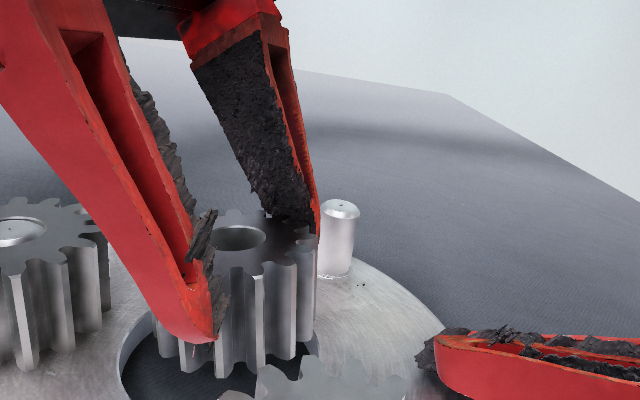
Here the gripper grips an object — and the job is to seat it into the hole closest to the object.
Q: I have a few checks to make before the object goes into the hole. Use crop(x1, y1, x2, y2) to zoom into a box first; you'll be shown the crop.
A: crop(90, 10, 480, 400)
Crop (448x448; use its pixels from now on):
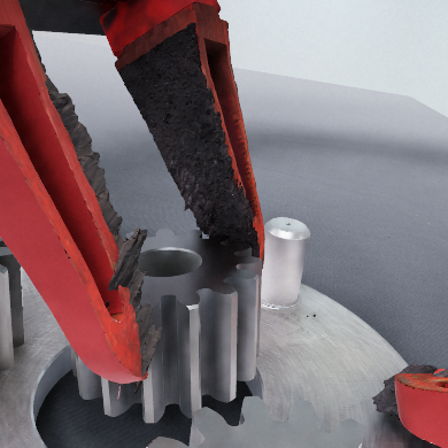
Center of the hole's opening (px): (155, 384)
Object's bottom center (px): (169, 358)
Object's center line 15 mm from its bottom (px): (167, 302)
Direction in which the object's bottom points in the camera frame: [-0.03, 0.95, 0.32]
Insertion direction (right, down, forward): [-0.15, 0.92, 0.37]
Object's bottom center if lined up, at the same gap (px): (156, 370)

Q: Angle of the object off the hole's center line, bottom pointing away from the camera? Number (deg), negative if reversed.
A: -4

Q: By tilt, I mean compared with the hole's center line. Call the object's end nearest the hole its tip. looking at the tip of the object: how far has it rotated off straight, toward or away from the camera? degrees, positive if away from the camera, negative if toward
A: -4°

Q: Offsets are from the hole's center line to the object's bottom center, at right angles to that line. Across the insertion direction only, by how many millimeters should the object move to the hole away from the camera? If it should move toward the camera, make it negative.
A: -4 mm

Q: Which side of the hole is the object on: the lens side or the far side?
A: the far side

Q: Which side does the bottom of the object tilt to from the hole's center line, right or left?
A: Right

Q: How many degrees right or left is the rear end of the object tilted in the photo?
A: 6° left.
